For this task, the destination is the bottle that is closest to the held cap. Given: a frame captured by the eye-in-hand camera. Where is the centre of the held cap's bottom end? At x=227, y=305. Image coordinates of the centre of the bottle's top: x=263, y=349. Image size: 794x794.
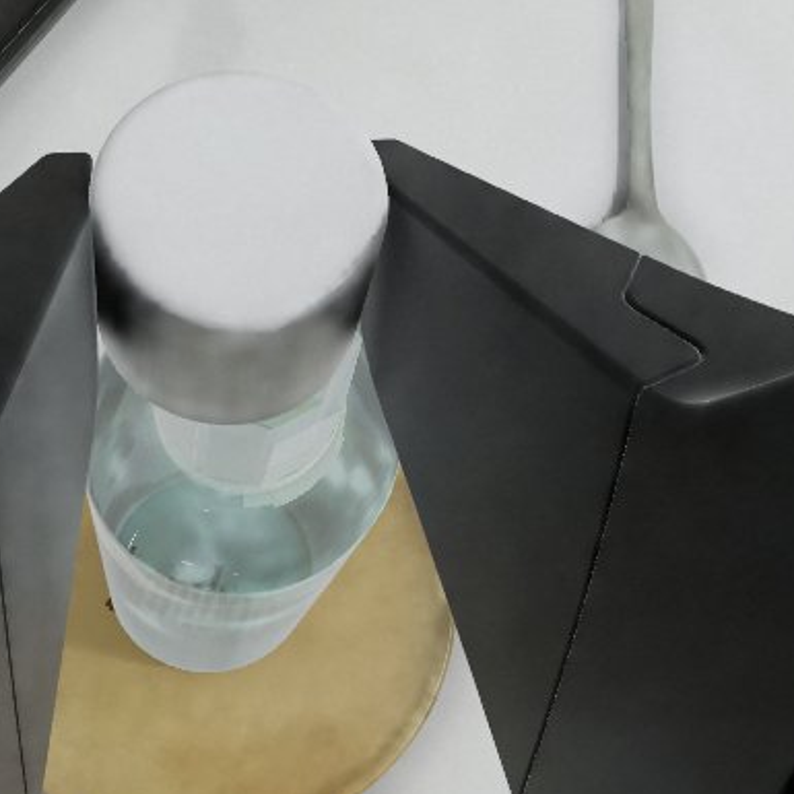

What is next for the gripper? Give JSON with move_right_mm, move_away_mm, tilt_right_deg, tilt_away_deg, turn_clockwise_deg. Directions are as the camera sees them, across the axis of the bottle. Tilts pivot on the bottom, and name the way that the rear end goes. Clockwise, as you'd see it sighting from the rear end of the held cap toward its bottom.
{"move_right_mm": 3.9, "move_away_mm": -2.3, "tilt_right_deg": 1, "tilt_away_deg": -3, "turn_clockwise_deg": 0}
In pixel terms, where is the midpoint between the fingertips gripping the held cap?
x=200, y=206
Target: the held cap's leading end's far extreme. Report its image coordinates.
x=247, y=195
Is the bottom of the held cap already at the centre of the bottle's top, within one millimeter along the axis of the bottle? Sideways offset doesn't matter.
No
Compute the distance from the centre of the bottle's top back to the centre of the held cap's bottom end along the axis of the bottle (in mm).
3
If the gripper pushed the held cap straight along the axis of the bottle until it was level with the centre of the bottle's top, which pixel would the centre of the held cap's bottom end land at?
x=225, y=319
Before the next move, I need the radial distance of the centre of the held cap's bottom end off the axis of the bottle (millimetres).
5
